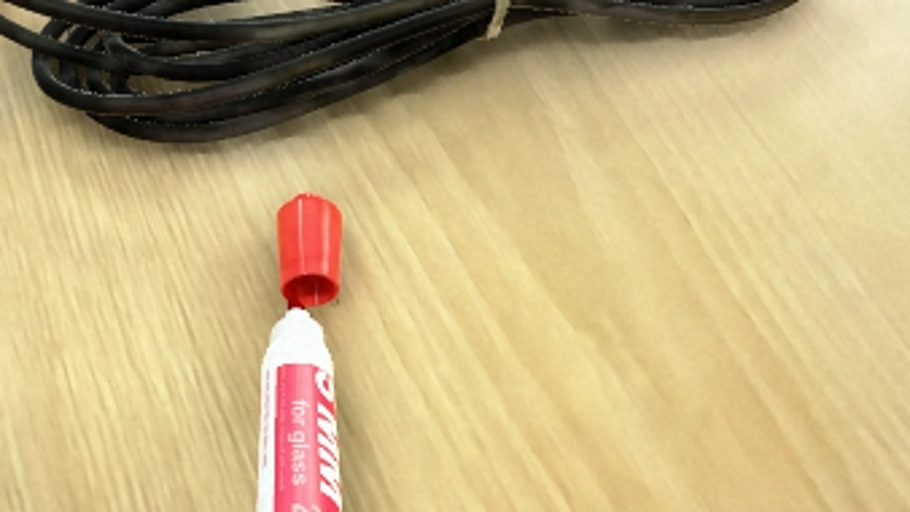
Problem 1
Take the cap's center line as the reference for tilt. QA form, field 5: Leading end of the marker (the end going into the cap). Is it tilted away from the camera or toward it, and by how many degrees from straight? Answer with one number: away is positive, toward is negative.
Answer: 16°
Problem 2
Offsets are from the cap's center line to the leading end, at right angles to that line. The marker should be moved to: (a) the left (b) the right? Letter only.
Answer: b
